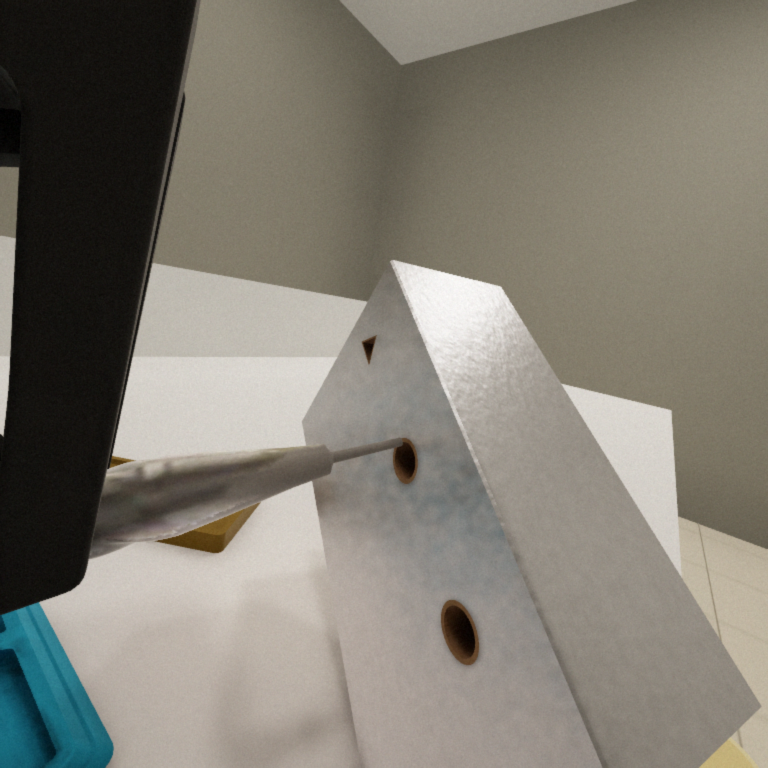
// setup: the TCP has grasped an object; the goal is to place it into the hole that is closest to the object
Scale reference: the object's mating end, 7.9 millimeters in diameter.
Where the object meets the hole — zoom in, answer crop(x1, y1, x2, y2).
crop(270, 340, 480, 550)
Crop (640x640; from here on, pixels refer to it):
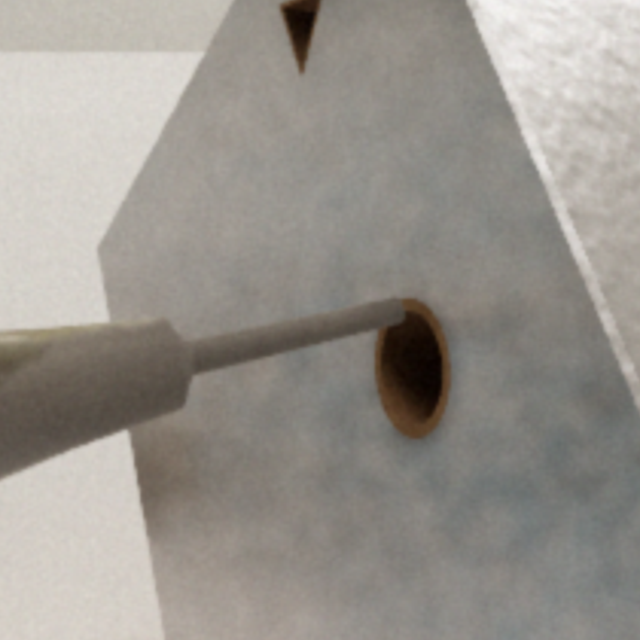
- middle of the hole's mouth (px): (410, 367)
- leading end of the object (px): (398, 310)
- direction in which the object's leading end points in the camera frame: [0.88, -0.13, 0.45]
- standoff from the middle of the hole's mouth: 2 mm
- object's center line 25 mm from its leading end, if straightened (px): (69, 319)
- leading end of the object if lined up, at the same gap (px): (385, 369)

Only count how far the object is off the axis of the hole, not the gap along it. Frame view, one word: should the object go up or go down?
down

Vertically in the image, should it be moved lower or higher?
Lower

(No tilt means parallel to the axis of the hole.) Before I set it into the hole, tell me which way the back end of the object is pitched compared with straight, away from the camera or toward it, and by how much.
Away from the camera by 5.0°

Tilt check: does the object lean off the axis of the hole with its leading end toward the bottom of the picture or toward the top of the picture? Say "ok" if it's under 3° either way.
up

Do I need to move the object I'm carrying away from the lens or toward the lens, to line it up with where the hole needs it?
I need to move it away from the lens.

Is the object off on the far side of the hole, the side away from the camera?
No
